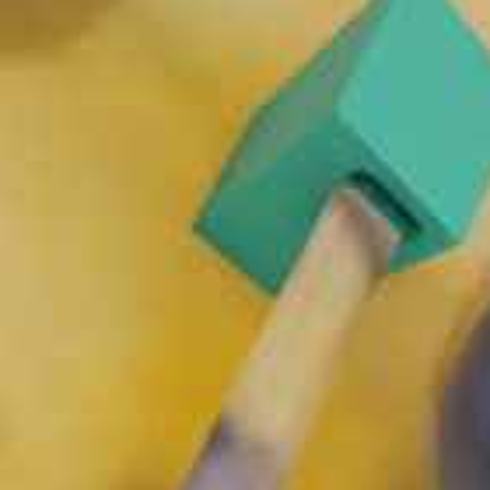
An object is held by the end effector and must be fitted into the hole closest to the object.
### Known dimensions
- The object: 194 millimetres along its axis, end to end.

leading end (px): (366, 216)
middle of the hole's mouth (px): (381, 208)
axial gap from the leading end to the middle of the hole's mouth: 1.9 mm
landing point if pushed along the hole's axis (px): (370, 209)
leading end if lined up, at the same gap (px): (377, 215)
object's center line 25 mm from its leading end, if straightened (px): (319, 314)

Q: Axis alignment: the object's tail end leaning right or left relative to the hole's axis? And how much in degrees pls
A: 1 degree left

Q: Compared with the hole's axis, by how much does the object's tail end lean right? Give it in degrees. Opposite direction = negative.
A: -1
